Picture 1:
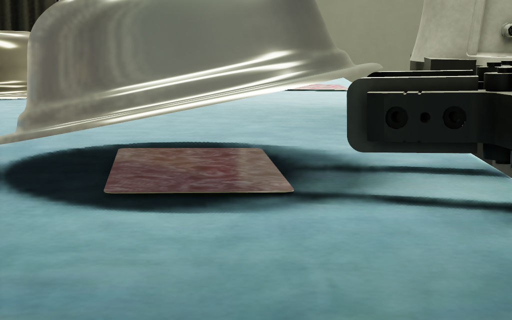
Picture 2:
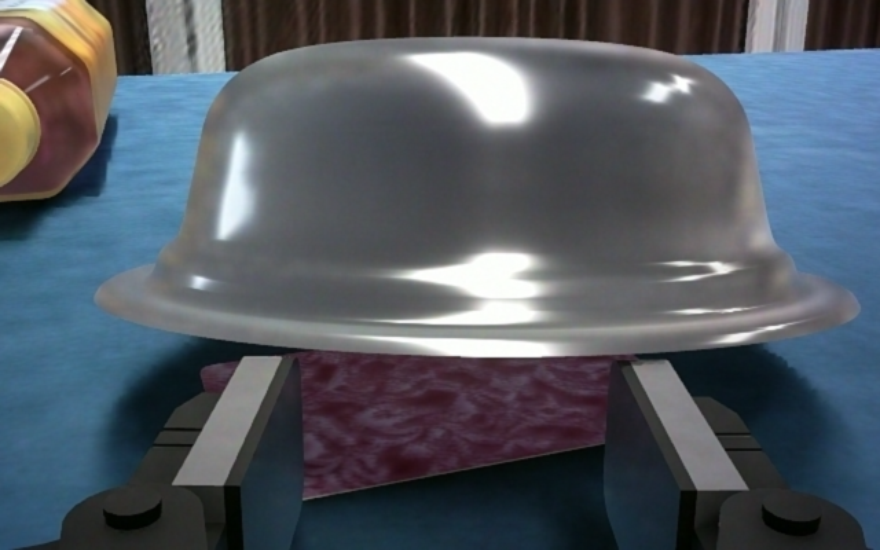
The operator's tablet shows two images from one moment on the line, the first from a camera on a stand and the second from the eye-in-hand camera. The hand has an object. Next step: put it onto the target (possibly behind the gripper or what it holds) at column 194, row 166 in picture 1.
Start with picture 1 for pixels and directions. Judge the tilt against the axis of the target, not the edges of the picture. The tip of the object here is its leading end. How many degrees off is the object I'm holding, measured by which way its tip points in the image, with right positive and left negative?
12°

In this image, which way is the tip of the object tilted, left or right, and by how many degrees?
Right, 12 degrees

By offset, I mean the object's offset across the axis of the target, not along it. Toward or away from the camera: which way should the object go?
Toward the camera

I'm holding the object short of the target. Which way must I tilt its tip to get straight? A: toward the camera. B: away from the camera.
B

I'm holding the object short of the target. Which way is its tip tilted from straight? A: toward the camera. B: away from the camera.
A

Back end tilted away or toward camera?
away

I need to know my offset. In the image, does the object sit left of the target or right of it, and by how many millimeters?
Left of it, 2 mm

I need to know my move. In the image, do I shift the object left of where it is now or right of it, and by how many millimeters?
Right of it, 2 mm
